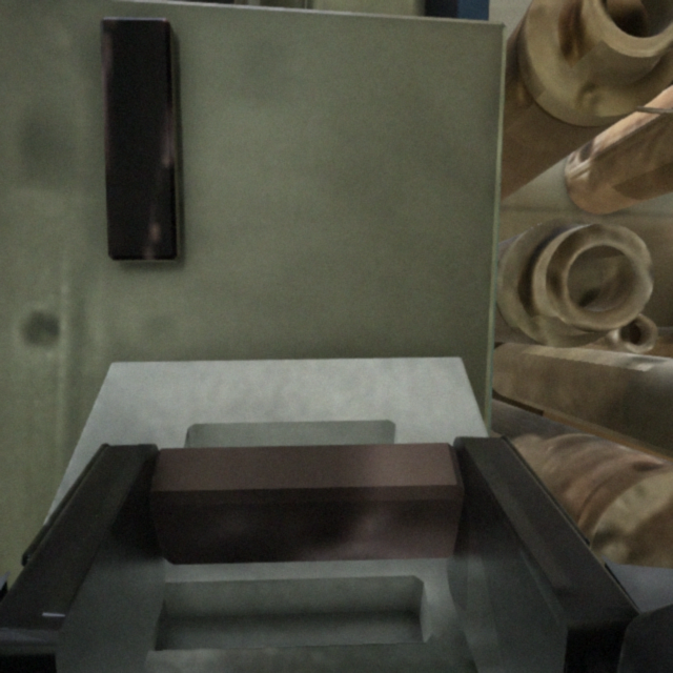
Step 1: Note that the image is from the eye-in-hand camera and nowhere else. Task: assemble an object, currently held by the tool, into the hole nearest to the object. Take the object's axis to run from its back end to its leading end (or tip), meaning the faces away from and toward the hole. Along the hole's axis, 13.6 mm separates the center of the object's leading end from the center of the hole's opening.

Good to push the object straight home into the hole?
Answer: Not yet. Swing the object's back end 5.0° away from the viewer, pivoting on its leading end. Move the object 3.5 mm to the left and 1.5 mm toward the viewer. Then push it straight in.

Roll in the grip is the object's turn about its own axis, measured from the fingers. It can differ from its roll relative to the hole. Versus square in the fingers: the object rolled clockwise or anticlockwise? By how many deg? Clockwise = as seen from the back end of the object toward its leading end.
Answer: clockwise, 0.5°
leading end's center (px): (311, 537)
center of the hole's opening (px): (288, 611)
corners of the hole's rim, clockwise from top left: (153, 582), (422, 575), (434, 641), (137, 651)
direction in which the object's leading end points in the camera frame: [-0.01, 0.79, 0.62]
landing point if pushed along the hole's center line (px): (312, 600)
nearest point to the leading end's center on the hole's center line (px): (285, 547)
